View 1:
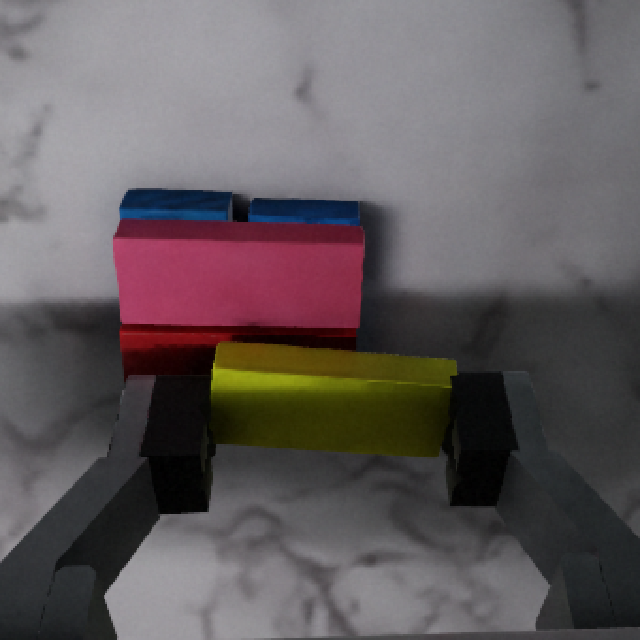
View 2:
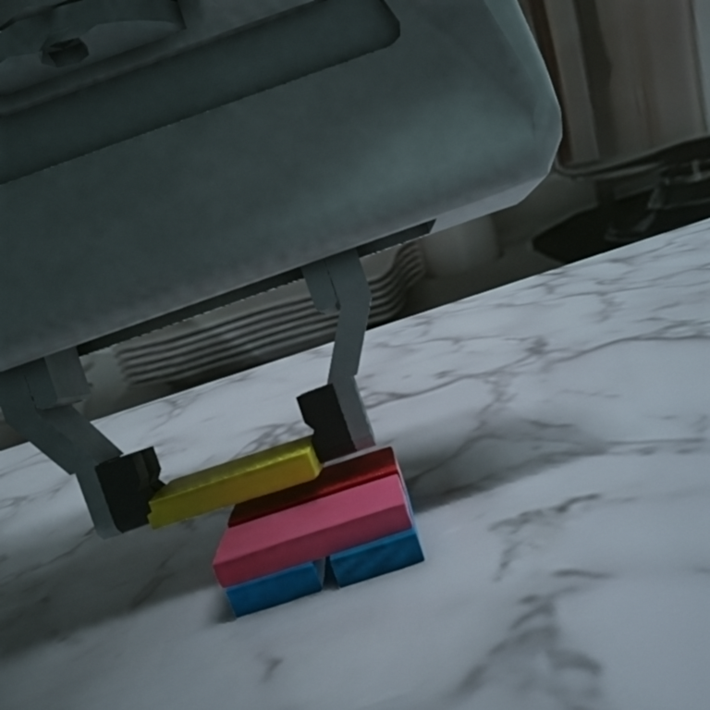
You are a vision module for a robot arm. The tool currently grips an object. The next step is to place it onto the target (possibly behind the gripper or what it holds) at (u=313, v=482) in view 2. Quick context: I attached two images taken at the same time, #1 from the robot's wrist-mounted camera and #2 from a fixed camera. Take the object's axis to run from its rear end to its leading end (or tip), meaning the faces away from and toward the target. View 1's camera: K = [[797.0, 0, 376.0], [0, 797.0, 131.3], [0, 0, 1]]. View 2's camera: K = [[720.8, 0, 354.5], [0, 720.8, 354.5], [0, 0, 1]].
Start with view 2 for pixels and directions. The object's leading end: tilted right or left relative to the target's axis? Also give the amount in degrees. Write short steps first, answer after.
Leading end at [243, 492]
10 mm back along its center line: [229, 455]
If it were straight, that would be at [230, 455]
The difference has a component of 0.3 px left
At about 4.11 px/mm, that's 0.3 / 4.11 = 0.1 mm
Its rear end leans asin(0.1 / 10) = 1° that way, so its leading end points right
=> right, 1°
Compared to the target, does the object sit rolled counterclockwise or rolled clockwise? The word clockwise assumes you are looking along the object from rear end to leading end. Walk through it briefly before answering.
Across its leading end, its midline runs from [166, 516] to [323, 466]
Matched to the target, that would run from [163, 519] to [324, 464]
So it's rolled about 6° clockwise
=> clockwise
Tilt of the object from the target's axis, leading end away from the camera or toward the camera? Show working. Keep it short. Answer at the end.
Leading end at [243, 492]
10 mm back along its center line: [229, 455]
If it were straight, that would be at [230, 455]
The difference has a component of 0.6 px away from the camera
At about 0.94 px/mm, that's 0.6 / 0.94 = 0.6 mm
Its rear end leans asin(0.6 / 10) = 3° that way, so its leading end points toward the camera
=> toward
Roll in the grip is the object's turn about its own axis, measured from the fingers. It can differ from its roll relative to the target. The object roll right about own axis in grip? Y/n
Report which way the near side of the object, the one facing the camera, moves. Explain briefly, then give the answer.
Across its leading end, its midline runs from [166, 516] to [323, 466]
Square in the fingers, that would run from [162, 520] to [324, 463]
So it's rolled about 7° left
=> no
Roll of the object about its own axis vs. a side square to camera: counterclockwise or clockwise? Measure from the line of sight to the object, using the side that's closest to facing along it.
clockwise
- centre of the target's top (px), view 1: [239, 374]
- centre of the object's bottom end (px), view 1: [331, 385]
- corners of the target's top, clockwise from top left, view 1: [117, 331], [358, 335], [353, 413], [126, 411]
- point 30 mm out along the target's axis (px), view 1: [218, 516]
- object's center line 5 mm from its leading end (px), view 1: [331, 408]
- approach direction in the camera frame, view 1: [-0.04, -0.46, 0.89]
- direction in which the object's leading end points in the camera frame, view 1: [-0.06, -0.52, 0.85]
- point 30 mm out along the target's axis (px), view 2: [273, 370]
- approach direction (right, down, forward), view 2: [0.31, 0.94, 0.16]
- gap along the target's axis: 3.3 mm
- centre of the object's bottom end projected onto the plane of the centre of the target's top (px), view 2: [248, 504]
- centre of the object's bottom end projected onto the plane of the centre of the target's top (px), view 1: [331, 372]
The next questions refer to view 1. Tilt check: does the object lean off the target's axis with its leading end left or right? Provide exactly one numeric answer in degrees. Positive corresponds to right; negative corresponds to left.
-1
